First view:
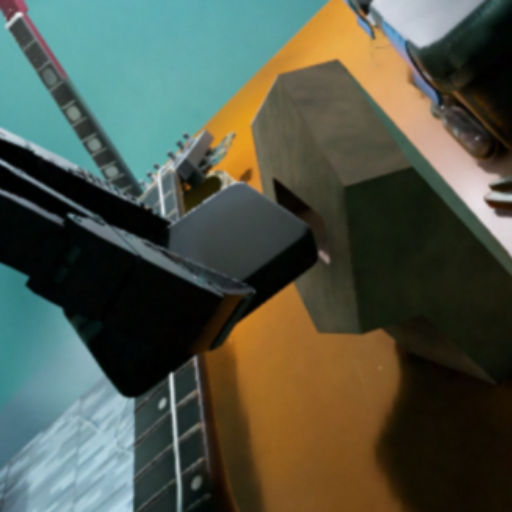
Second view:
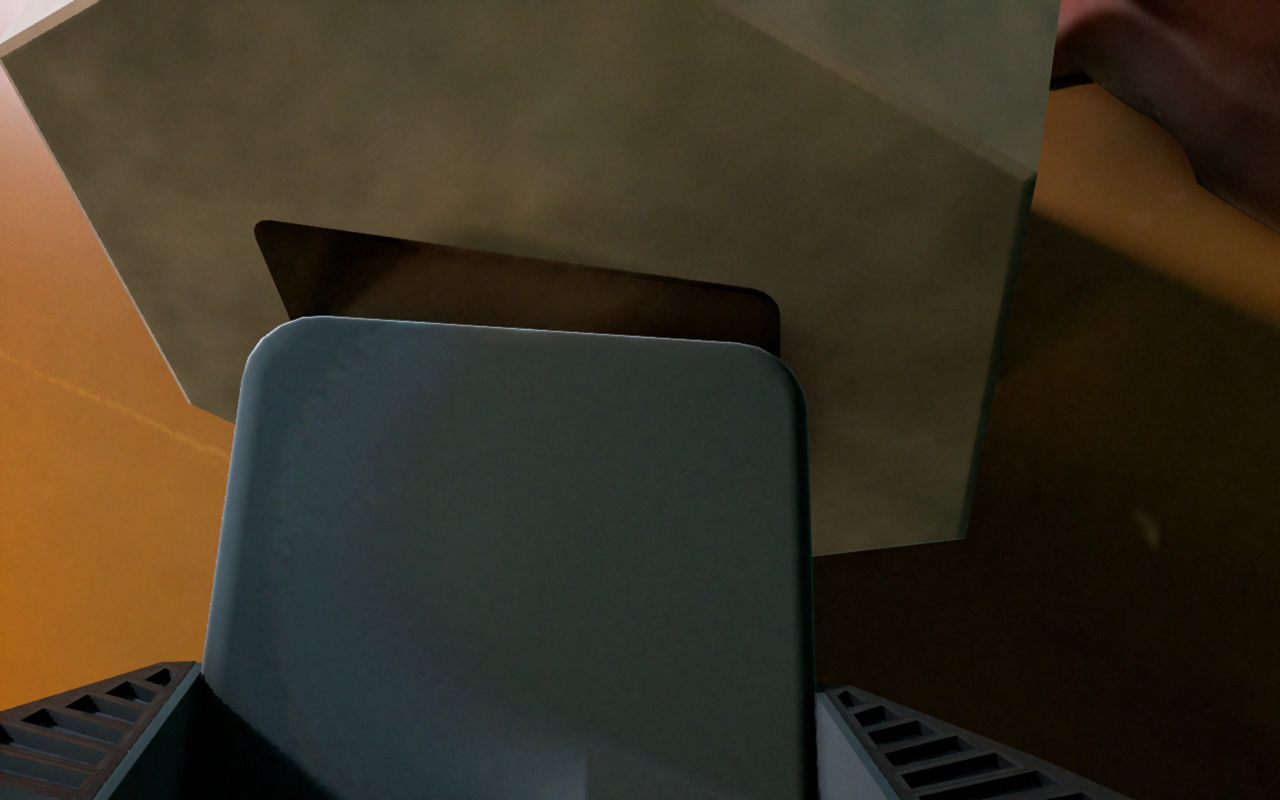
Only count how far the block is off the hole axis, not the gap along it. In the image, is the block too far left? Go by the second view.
No

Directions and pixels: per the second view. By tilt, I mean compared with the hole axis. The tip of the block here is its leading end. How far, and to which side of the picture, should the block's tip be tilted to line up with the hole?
16.5° to the right

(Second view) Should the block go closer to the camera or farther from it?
Farther

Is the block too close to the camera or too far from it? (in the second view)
Too close

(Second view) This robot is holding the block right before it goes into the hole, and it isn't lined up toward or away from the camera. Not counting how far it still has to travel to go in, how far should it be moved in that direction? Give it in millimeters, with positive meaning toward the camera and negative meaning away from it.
-9 mm

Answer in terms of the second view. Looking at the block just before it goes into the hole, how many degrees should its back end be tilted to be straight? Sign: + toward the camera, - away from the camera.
+9.1°

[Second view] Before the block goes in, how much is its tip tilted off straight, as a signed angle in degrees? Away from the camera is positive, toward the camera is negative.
-9.1°

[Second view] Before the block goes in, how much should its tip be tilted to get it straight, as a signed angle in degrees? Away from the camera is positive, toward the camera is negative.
+9.1°

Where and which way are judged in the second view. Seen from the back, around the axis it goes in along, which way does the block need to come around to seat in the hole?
Counterclockwise

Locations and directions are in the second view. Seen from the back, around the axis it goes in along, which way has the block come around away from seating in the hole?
Clockwise

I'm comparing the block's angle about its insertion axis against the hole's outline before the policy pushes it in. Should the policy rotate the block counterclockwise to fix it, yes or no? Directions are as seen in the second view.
Yes.
